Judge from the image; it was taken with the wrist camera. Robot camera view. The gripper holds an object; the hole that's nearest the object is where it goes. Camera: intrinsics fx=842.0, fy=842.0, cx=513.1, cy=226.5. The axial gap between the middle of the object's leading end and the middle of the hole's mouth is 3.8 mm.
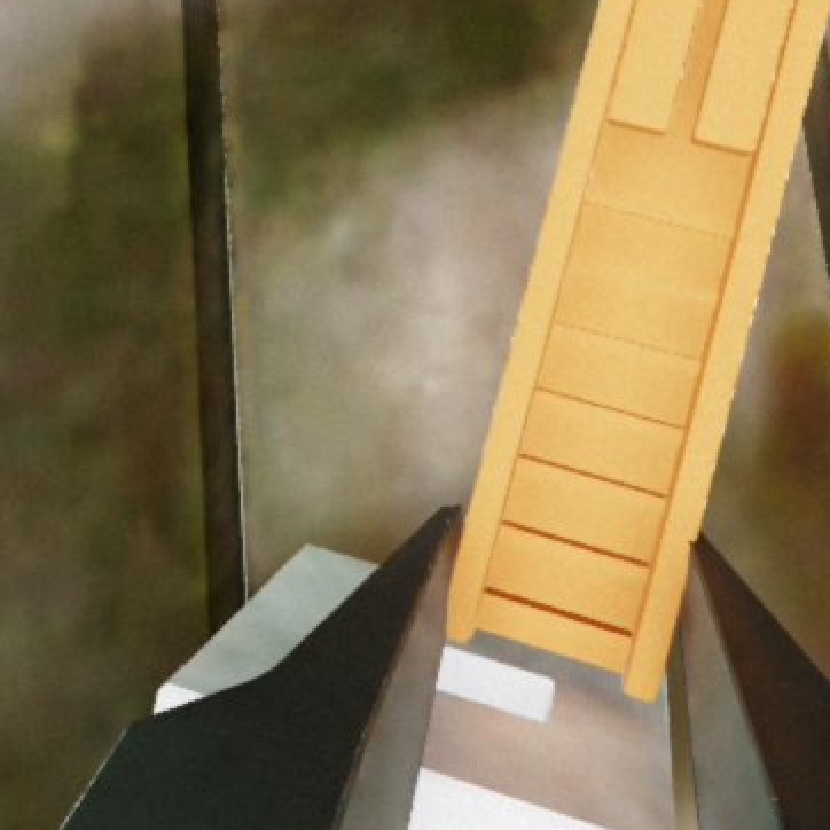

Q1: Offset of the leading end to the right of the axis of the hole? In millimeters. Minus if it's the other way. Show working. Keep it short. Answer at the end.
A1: Leading end at (545, 655), hole at (444, 667)
Gap along the axis ≈ 3.8 mm
Pushed straight in, it lands at (536, 697)
Its miss has a component of 96.3 px to the right
Scale that way ≈ 11.52 px/mm
Offset = 96.3 / 11.52 = 8.4 mm
Final answer: 8.4
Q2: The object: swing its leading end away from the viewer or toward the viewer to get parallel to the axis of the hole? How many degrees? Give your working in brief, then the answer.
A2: Leading end at (545, 655)
50 mm back along its center line: (688, 97)
If it were straight, that would be at (679, 86)
The difference has a component of 7.3 px away from the viewer
At about 1.96 px/mm, that's 7.3 / 1.96 = 3.7 mm
Its tail end leans asin(3.7 / 50) = 4° that way, so its leading end points toward the viewer
Final answer: 4° away
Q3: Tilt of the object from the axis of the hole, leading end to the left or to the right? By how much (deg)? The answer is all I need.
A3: 1° left
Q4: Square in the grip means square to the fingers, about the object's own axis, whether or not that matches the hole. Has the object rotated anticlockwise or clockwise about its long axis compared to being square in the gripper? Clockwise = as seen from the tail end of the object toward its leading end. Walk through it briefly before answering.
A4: Across its leading end, its midline runs from (440, 622) to (653, 689)
Square in the fingers, that would run from (440, 624) to (653, 688)
So it's rolled about 2° clockwise
Final answer: clockwise
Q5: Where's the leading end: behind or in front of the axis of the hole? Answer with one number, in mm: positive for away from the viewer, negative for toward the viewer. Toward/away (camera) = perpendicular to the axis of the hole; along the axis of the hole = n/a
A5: -0.6
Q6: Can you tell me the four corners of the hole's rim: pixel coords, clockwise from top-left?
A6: (352, 617), (556, 680), (548, 724), (326, 653)
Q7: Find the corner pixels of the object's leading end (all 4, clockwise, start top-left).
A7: (447, 609), (651, 673), (656, 707), (434, 637)
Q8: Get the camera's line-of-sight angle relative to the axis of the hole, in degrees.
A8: 60
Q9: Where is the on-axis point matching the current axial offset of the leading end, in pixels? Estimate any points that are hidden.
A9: (453, 626)
